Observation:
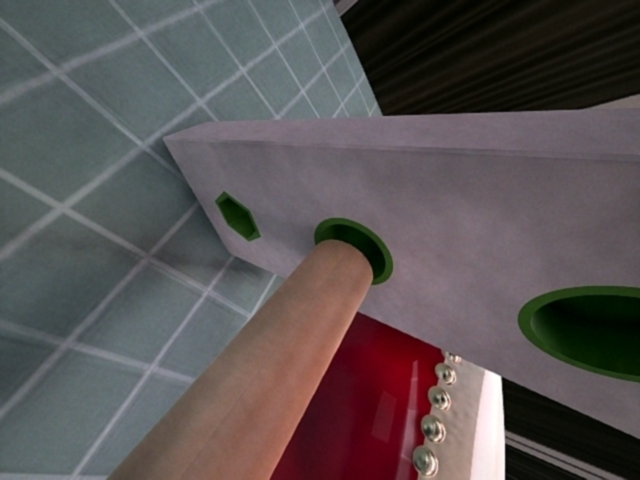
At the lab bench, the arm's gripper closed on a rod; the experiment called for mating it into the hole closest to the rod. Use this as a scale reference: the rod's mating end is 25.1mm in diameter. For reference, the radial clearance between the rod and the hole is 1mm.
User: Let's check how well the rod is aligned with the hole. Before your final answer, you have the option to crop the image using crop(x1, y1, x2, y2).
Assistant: crop(150, 150, 480, 480)
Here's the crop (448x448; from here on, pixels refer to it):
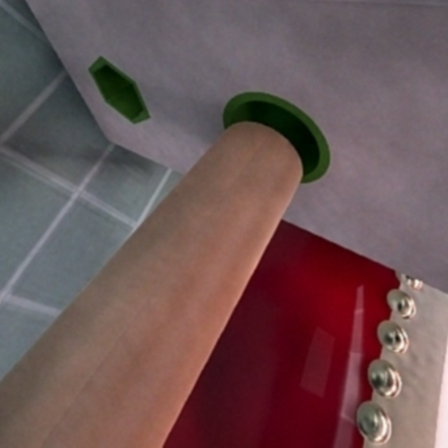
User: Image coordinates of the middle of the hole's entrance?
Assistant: (271, 141)
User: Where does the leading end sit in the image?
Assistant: (264, 151)
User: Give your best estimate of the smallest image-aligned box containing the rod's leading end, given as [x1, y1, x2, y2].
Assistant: [229, 118, 304, 181]
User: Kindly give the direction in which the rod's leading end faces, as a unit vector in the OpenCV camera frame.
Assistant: [0.53, -0.60, 0.60]
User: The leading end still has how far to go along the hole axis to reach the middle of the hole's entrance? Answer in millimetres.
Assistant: 1.5 mm
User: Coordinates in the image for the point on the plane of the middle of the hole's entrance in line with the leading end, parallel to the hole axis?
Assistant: (267, 148)
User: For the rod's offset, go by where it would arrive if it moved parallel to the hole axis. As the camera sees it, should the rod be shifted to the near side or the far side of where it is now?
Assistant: the near side
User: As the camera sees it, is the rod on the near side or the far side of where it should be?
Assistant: the far side
